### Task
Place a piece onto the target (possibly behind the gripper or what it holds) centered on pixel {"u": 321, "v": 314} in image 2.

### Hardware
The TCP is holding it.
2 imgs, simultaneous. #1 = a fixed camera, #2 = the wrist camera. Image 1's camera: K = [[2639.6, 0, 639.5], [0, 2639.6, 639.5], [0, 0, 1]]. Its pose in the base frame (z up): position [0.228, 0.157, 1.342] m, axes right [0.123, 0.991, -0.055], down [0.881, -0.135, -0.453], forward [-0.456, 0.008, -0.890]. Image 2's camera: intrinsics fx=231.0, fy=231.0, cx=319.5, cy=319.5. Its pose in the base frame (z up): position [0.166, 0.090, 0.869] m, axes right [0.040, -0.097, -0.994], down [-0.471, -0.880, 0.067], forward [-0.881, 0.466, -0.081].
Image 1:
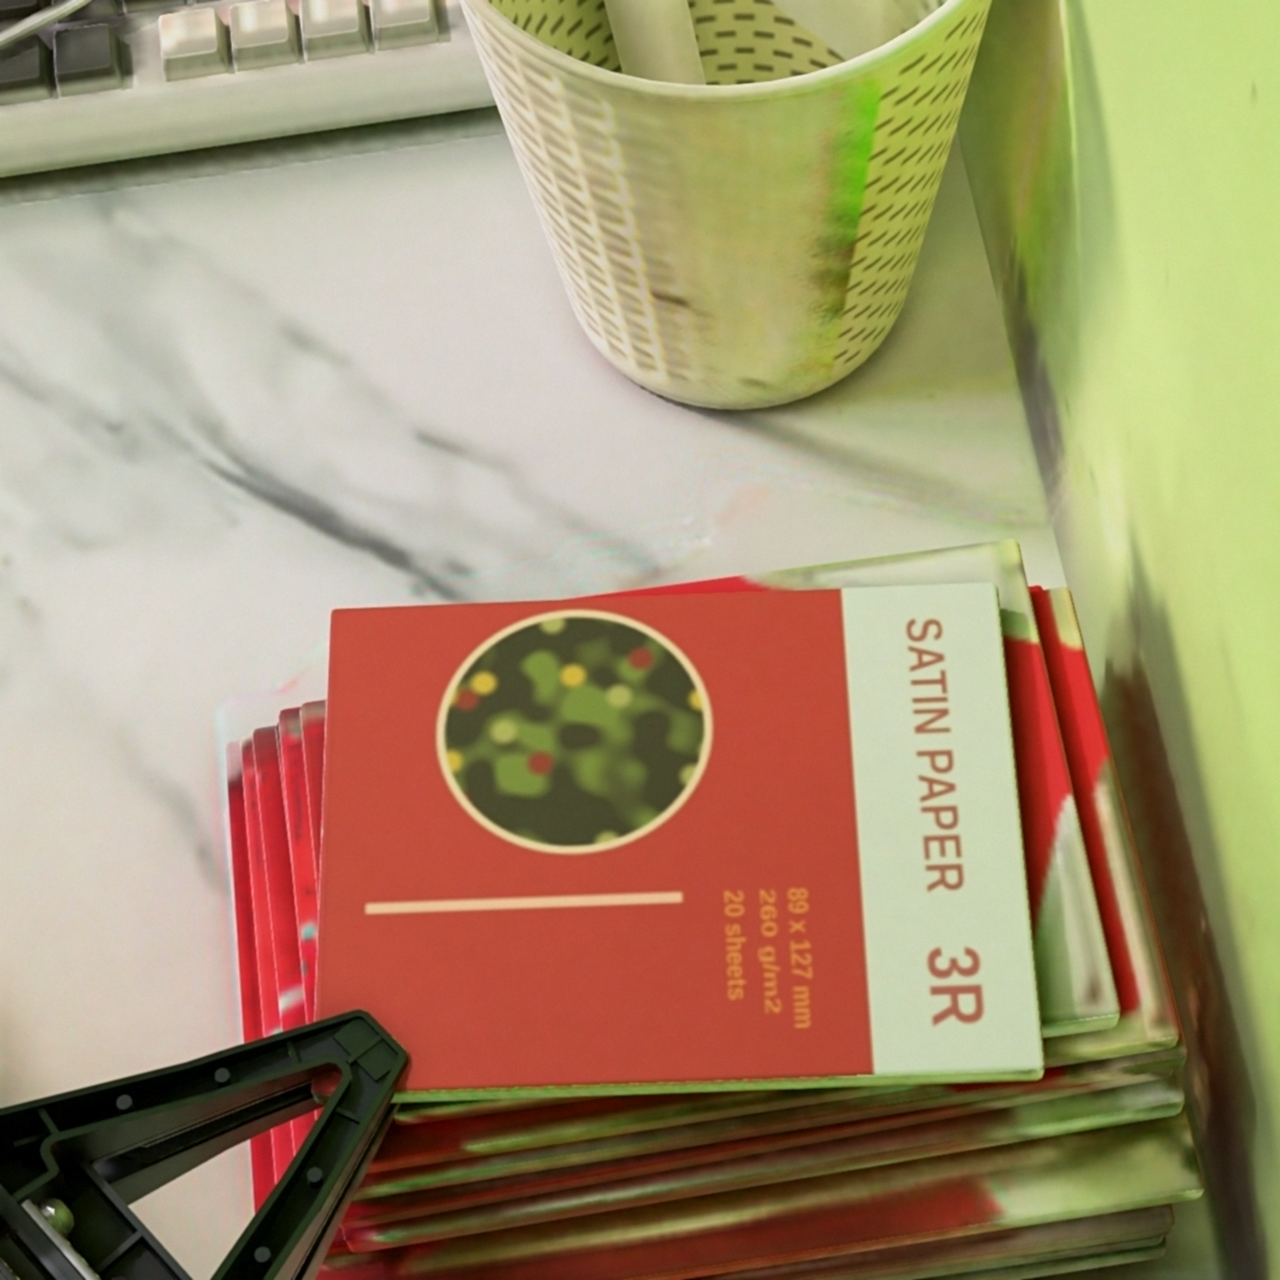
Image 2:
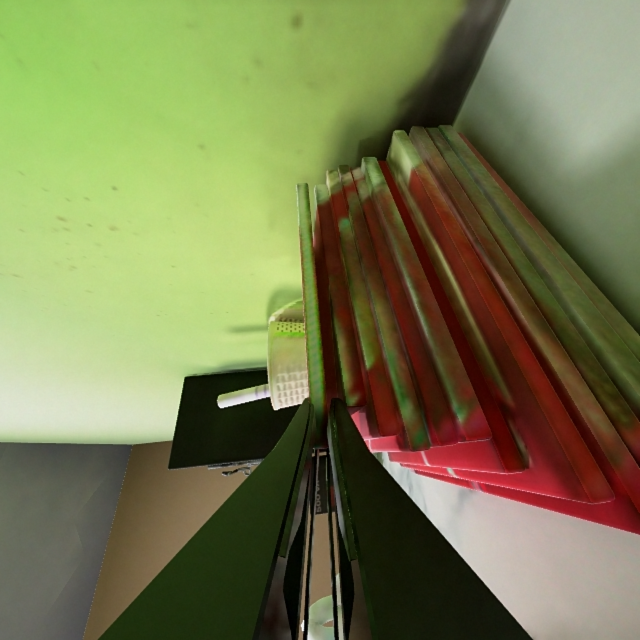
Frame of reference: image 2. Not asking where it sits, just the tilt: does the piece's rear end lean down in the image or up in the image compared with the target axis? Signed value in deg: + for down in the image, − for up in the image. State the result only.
0

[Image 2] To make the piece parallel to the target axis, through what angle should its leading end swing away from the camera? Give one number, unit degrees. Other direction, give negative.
1

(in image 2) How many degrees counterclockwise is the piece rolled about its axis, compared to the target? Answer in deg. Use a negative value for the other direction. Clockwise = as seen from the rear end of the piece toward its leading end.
-6

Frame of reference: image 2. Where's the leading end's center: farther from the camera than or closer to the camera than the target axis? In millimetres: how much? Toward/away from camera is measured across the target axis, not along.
closer, 11.2 mm
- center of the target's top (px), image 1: (718, 811)
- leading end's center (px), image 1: (670, 840)
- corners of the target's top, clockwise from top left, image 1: (348, 624), (1018, 533), (1124, 1015), (388, 1116)
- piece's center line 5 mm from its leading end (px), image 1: (669, 830)
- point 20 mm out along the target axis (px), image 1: (715, 770)
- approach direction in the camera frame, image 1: [0.05, 0.45, 0.89]
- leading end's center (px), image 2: (315, 323)
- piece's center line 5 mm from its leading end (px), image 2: (308, 324)
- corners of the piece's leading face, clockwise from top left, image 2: (308, 181), (331, 448), (321, 430), (310, 279)
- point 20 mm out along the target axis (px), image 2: (293, 316)
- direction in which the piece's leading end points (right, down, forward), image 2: [1.00, -0.06, 0.06]
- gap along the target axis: 5.2 mm
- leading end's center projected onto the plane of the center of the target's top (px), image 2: (323, 323)
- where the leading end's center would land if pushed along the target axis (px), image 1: (671, 850)
